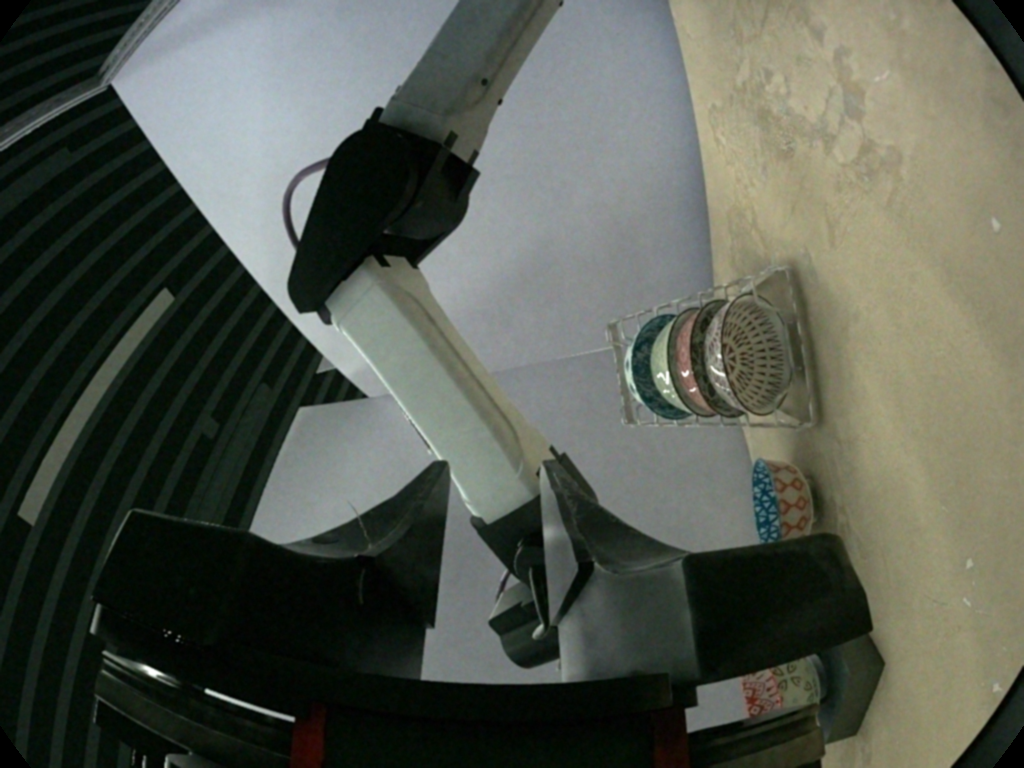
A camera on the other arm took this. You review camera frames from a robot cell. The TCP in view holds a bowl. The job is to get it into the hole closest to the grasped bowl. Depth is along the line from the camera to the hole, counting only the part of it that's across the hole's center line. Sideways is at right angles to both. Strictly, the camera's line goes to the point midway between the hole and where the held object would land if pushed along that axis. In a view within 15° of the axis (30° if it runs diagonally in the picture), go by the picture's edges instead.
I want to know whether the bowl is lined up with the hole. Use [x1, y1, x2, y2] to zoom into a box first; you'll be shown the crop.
[730, 600, 850, 720]
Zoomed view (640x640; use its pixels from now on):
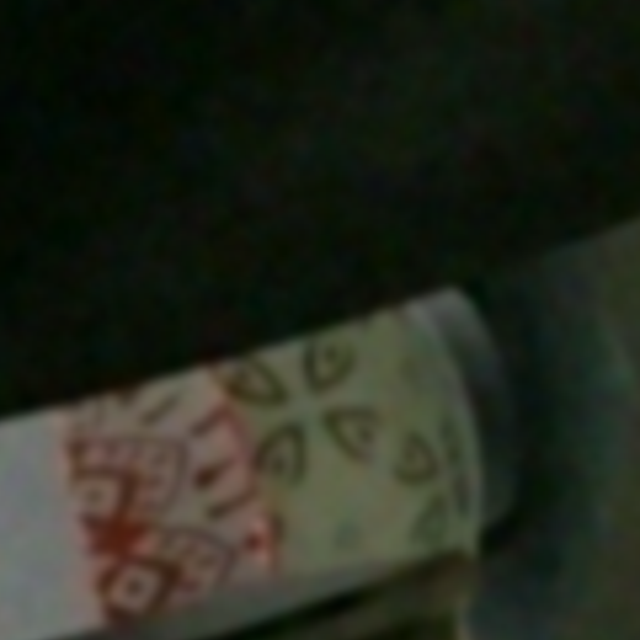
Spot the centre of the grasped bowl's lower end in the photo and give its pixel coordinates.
(459,399)
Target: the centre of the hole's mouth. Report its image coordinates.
(476,400)
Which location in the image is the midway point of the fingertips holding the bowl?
(95,281)
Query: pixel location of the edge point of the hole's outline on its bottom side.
(490,559)
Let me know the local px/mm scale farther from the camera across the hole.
1.7
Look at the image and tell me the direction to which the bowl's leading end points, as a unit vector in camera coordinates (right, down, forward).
[0.96, -0.25, -0.13]
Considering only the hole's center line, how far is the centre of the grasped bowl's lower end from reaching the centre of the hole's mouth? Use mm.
5 mm
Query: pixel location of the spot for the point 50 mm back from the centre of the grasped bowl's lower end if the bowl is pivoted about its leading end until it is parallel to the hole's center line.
(189,463)
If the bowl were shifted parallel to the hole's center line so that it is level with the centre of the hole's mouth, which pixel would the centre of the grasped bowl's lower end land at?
(484,392)
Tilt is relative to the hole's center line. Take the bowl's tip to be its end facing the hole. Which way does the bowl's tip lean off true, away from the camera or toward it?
Away
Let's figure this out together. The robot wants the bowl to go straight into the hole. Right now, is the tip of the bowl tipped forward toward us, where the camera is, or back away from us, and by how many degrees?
Back away from us, 5 degrees.
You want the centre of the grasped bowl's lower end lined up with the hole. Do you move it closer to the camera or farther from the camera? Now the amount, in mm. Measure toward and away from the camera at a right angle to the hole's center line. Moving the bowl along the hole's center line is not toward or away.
Unclear from this view: probably between 2 mm farther and 16 mm farther. A closer look or another angle would help.
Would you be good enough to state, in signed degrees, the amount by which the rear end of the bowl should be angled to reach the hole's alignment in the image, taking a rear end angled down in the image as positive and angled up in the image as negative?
-10°
